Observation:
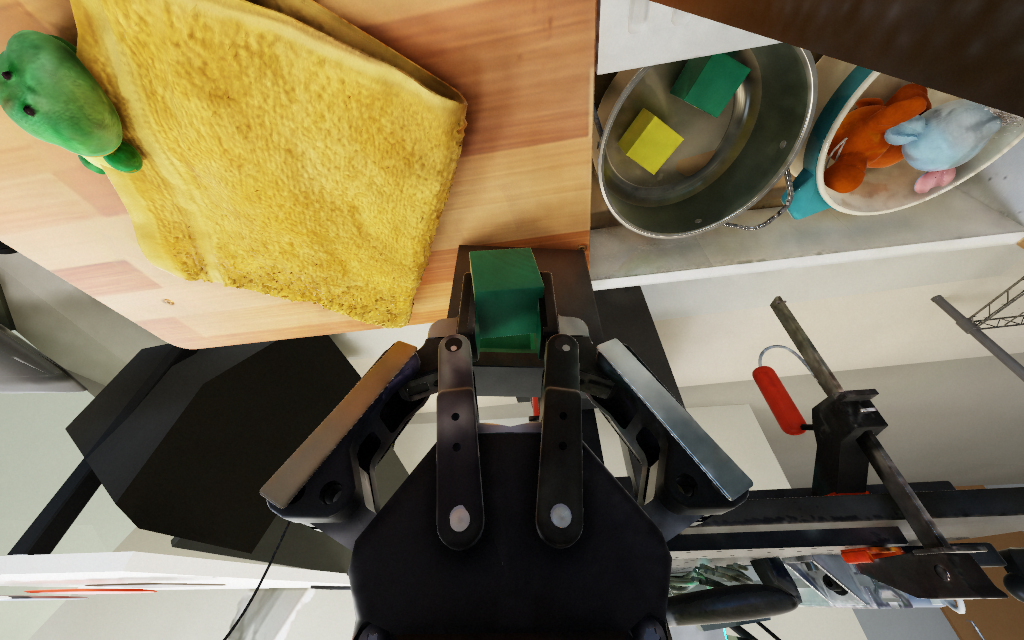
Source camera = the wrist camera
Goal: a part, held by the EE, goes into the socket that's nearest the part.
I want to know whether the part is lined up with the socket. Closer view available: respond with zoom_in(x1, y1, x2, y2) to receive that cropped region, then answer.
zoom_in(420, 240, 600, 420)
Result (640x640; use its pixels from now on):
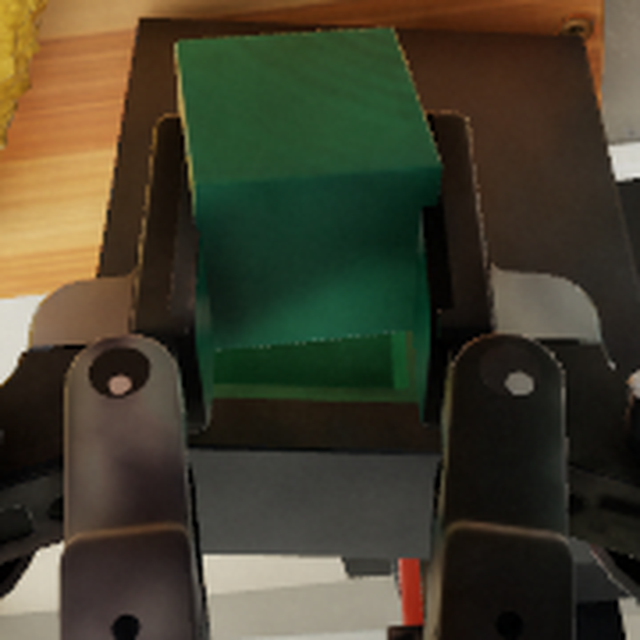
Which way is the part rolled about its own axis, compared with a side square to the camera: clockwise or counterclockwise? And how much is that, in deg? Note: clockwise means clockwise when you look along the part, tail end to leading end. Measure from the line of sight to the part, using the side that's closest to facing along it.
counterclockwise, 9°
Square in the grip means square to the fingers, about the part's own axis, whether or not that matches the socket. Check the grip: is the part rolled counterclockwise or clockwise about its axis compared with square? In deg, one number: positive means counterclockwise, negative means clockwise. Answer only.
8
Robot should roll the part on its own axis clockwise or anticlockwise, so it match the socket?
clockwise
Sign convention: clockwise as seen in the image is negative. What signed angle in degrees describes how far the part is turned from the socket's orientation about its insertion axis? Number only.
9
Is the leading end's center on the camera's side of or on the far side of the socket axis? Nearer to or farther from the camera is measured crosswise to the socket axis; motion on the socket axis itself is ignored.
camera's side
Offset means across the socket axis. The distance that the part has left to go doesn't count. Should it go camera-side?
No.
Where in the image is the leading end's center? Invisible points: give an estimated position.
[297, 265]
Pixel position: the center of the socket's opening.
[304, 304]
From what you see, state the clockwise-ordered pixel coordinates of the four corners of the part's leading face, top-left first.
[185, 204], [379, 189], [421, 332], [203, 354]
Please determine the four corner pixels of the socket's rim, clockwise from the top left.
[211, 228], [399, 234], [408, 389], [198, 383]
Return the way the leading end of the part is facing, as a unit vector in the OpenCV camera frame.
[-0.04, 0.69, 0.72]
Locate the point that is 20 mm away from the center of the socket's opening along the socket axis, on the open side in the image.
[310, 218]
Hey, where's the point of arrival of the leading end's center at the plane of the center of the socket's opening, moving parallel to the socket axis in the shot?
[293, 349]
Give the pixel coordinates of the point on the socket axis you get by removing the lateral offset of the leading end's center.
[310, 220]
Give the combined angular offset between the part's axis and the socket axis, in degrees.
4°
